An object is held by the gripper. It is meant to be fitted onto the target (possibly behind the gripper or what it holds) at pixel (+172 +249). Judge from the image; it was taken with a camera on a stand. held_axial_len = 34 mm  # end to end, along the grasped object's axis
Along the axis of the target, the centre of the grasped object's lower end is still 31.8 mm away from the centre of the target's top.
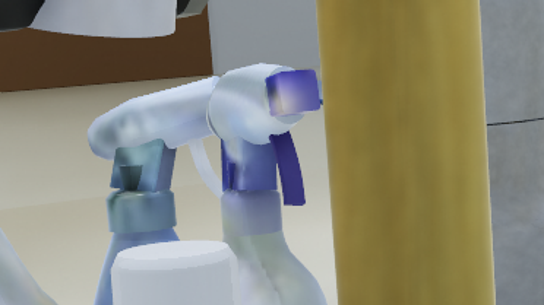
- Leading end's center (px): (90, 23)
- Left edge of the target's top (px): (112, 254)
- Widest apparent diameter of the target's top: 119 px
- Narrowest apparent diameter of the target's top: 18 px
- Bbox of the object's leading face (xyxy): [3, 10, 173, 37]
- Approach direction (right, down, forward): [0.06, 0.98, 0.17]
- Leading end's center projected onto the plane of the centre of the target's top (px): (113, 260)
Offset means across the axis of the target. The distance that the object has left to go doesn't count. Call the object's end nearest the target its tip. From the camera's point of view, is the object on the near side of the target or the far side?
The near side.
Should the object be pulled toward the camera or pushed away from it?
pushed
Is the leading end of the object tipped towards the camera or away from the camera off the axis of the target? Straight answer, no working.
Away
